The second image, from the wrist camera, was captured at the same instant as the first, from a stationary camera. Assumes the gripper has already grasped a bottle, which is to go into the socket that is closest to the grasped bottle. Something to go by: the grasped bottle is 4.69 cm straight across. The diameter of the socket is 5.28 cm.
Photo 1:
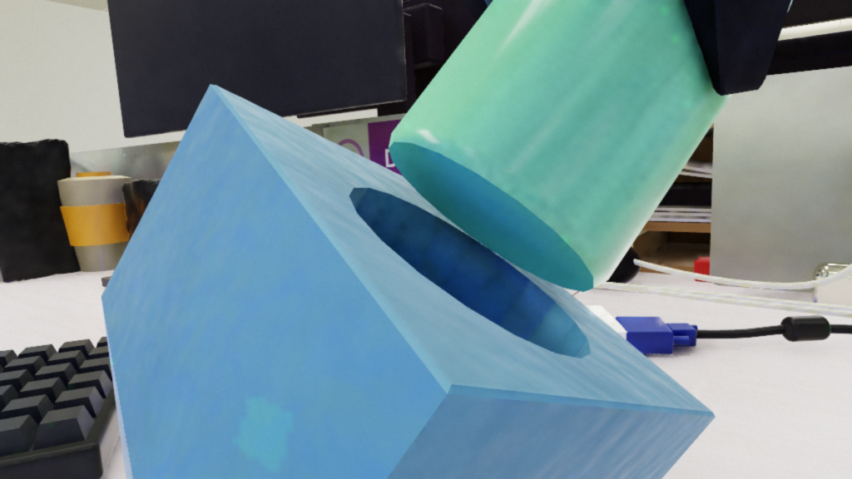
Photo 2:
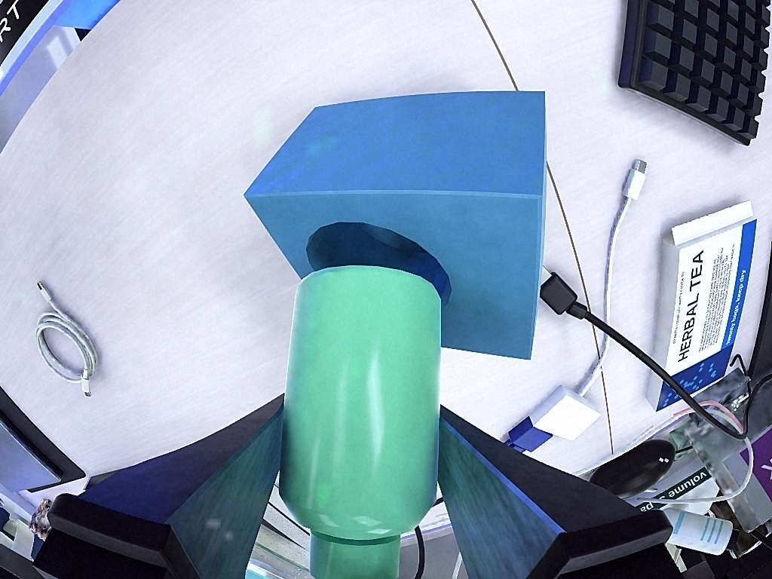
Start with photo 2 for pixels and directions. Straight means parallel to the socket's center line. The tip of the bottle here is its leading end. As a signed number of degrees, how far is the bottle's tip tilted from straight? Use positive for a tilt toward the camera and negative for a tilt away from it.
+8°

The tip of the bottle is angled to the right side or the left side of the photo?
It is angled to the left side.

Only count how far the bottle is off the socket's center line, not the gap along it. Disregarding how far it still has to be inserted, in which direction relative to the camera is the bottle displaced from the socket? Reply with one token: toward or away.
toward

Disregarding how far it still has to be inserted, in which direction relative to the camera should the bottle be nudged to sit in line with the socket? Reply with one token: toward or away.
away

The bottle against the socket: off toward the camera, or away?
toward the camera
